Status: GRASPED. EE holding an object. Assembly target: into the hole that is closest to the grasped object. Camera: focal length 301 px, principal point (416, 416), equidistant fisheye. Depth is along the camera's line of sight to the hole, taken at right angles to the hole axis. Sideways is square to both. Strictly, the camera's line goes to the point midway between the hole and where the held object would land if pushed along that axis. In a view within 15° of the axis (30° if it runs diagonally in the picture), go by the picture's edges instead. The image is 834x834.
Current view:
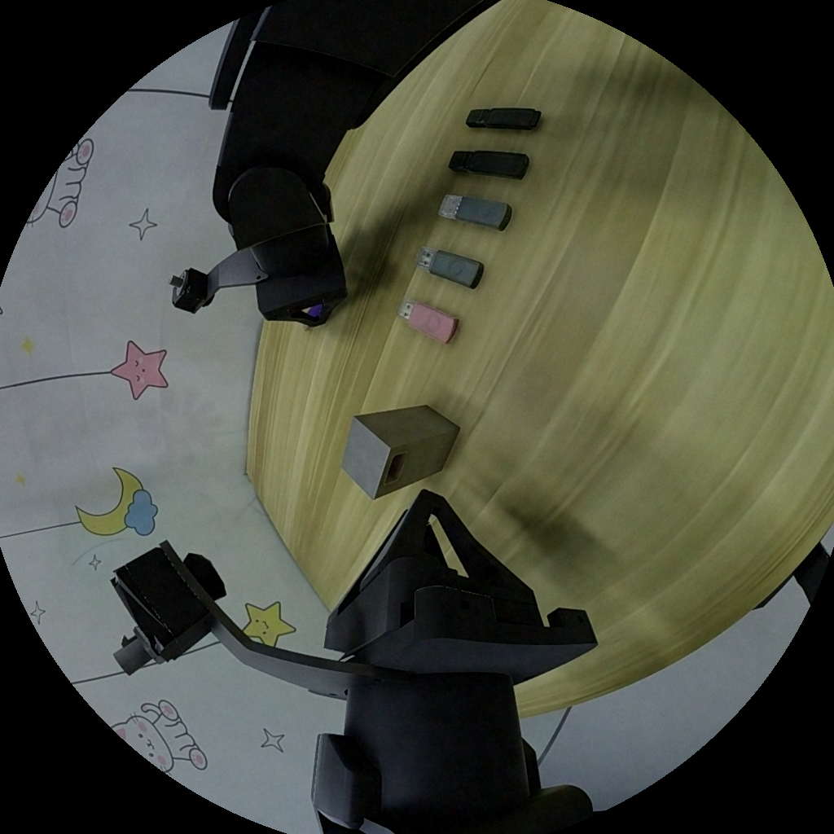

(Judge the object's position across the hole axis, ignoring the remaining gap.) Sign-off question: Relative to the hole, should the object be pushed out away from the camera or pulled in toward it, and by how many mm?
In toward the camera, 13 mm

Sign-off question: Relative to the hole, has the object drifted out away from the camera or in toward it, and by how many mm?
Out away from the camera, 13 mm

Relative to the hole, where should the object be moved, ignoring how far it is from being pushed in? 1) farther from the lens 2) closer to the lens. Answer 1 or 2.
2

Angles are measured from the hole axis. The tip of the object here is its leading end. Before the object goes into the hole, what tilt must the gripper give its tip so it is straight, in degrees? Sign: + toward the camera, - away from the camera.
-8°

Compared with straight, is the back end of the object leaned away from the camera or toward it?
Away from the camera

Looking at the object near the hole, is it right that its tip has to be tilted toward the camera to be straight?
No

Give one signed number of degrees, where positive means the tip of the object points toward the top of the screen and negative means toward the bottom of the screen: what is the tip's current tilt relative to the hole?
5

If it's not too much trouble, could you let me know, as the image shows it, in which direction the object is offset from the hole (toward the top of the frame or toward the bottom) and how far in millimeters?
Toward the bottom of the frame, 4 mm

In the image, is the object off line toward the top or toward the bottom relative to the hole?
Toward the bottom

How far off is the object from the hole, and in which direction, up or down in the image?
4 mm down
